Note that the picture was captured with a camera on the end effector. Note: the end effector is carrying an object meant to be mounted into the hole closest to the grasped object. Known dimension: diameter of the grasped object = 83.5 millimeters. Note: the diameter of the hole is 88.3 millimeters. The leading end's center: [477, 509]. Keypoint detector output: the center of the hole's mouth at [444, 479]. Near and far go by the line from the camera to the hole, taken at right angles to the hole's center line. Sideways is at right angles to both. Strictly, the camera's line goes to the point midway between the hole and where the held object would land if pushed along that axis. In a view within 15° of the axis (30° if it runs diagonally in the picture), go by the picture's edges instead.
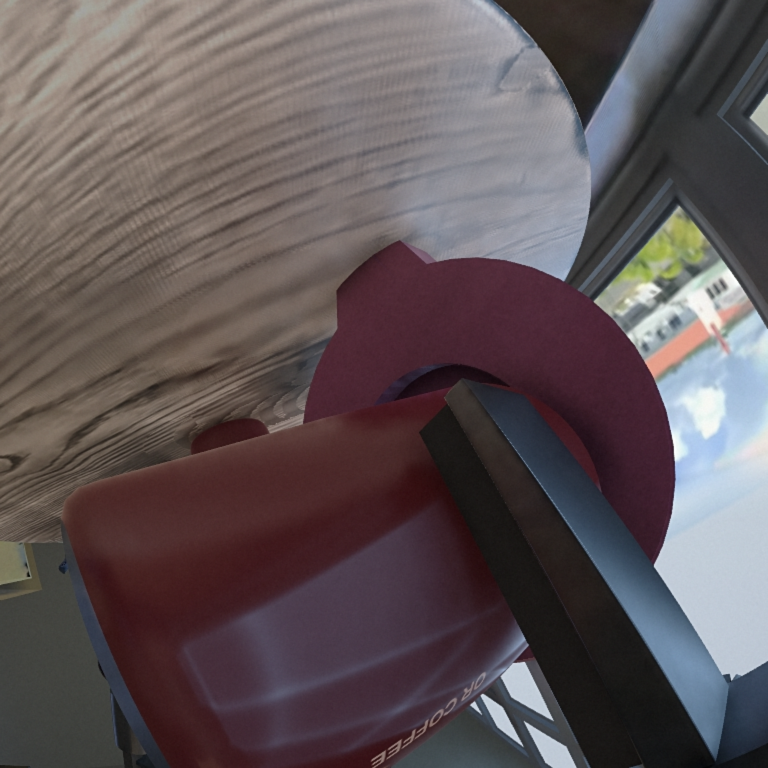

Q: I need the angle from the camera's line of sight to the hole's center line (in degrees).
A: 33
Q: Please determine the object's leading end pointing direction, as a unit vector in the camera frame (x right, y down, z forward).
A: [0.62, -0.03, 0.78]
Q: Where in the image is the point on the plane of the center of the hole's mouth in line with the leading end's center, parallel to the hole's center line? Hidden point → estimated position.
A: [493, 498]
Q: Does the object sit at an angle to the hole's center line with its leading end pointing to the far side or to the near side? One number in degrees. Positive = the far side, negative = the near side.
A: -1
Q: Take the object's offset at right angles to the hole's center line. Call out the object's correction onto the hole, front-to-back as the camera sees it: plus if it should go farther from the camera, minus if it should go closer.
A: +15 mm
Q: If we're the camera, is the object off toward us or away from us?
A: toward us
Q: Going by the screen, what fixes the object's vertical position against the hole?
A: Bring it higher
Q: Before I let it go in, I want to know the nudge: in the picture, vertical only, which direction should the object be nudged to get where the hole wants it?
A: Up
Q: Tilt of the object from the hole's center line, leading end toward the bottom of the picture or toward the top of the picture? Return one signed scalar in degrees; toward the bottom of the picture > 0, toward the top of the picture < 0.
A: -1
